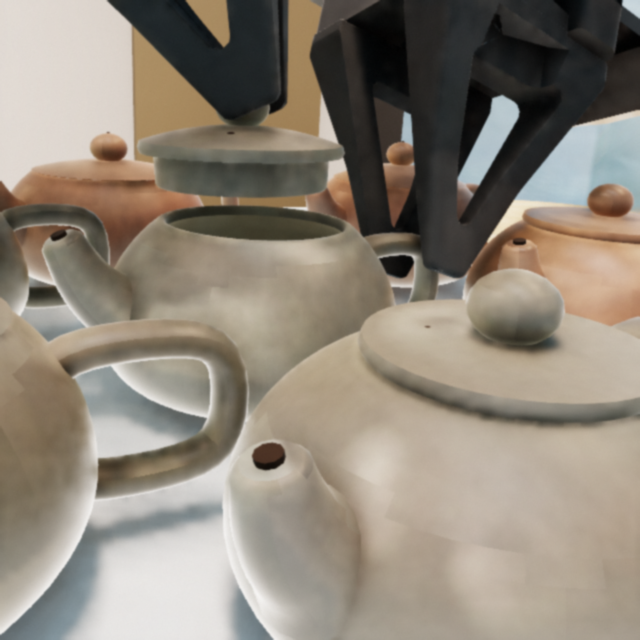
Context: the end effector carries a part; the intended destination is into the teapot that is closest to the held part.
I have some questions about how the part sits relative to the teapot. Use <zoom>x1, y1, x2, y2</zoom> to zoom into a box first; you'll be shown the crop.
<zoom>40, 20, 390, 370</zoom>
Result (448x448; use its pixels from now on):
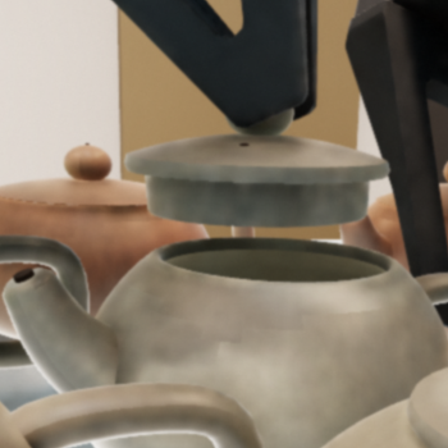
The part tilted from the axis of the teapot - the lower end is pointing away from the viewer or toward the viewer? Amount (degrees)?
toward, 1 deg
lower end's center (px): (258, 212)
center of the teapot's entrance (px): (277, 258)
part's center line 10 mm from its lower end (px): (259, 161)
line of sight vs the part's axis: 83 deg
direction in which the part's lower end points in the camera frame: [-0.03, 0.95, 0.30]
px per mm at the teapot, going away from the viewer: 0.9
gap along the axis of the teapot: 8.9 mm
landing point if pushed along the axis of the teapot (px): (257, 257)
